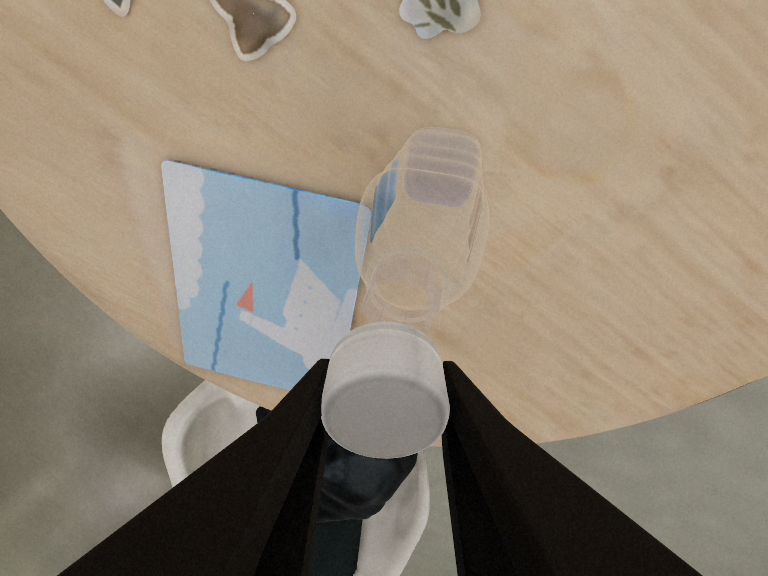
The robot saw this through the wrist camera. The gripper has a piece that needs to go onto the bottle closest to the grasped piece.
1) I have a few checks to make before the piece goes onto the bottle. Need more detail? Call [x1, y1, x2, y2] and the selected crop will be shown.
[280, 220, 490, 430]
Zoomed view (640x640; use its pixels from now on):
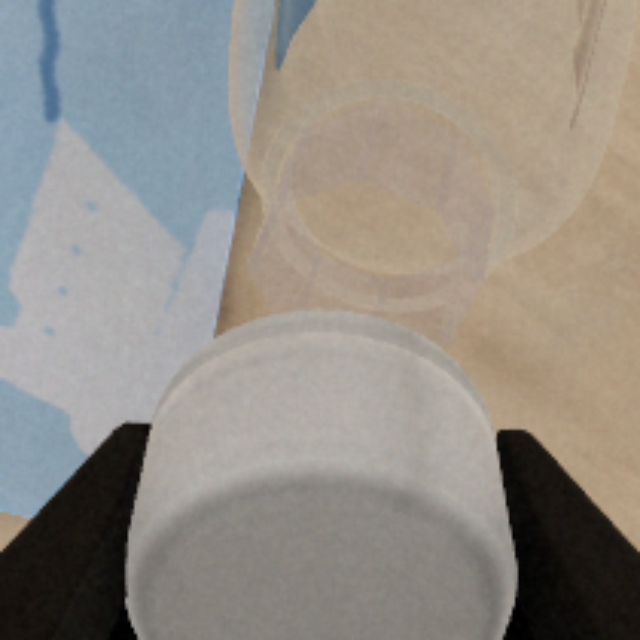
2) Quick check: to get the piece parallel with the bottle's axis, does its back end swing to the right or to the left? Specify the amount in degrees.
Left, 10°
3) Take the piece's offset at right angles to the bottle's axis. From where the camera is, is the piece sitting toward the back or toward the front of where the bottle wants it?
back
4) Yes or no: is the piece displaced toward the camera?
No
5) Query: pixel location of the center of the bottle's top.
[362, 273]
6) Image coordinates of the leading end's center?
[322, 432]
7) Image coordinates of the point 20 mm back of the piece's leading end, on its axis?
[318, 598]
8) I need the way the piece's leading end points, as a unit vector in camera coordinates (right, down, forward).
[0.02, -0.51, 0.86]
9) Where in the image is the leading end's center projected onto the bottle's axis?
[322, 416]
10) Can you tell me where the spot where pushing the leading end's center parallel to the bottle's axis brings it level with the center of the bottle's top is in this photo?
[362, 288]
